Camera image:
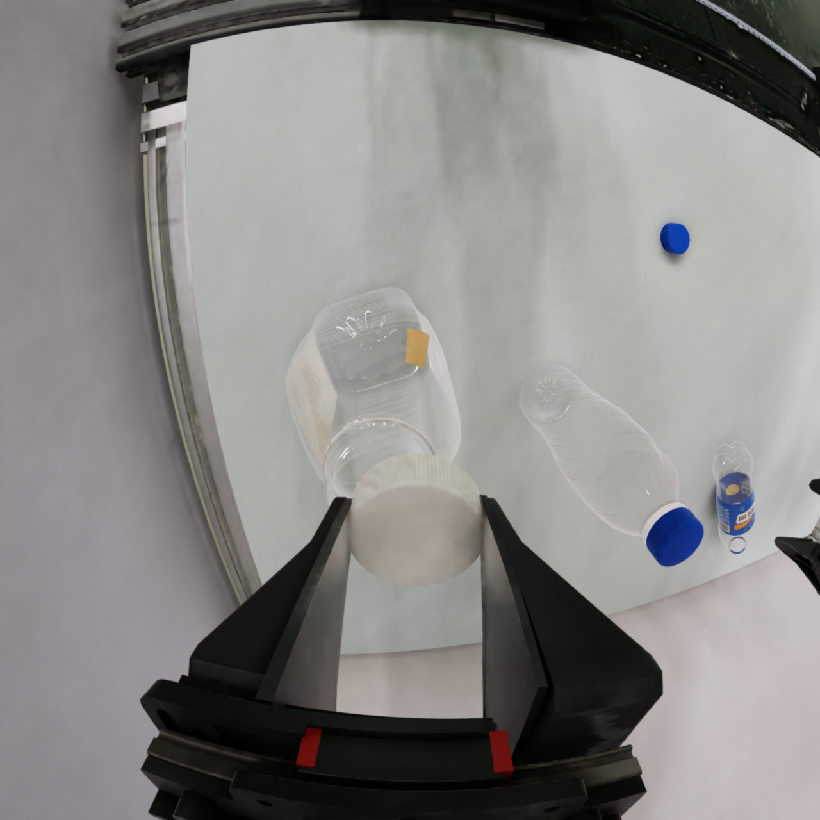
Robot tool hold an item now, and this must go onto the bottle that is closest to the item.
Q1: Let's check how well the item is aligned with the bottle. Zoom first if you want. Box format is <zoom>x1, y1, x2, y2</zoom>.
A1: <zoom>300, 370, 630, 700</zoom>
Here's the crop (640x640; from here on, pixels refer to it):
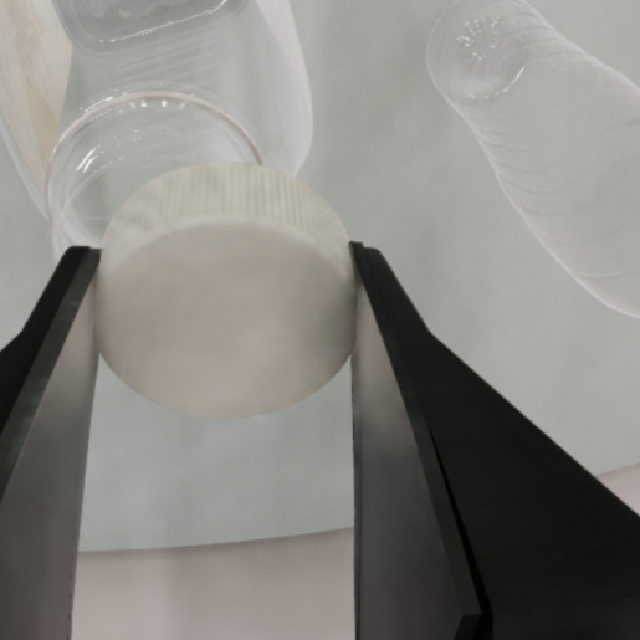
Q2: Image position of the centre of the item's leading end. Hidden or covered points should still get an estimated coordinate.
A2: [225, 270]
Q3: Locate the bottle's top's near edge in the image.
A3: [144, 151]
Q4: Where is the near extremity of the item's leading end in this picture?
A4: [214, 160]
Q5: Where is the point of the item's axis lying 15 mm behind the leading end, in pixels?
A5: [225, 327]
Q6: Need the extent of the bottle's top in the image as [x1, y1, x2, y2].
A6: [54, 151, 265, 323]
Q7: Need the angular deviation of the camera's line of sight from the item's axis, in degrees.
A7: 37 degrees
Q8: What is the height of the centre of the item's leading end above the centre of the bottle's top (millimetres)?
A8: 6 mm
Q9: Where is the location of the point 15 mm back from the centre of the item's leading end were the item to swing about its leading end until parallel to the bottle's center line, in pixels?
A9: [237, 328]
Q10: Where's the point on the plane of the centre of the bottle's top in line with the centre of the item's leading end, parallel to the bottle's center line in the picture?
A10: [222, 250]
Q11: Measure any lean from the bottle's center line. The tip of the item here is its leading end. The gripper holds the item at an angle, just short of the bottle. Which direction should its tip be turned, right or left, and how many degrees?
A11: Left, 7 degrees
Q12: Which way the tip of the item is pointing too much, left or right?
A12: It points too much to the right.
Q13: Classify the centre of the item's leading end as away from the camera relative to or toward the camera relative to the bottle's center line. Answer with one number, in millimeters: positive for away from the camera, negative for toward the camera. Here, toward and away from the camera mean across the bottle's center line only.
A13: 3
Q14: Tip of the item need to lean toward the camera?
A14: Yes
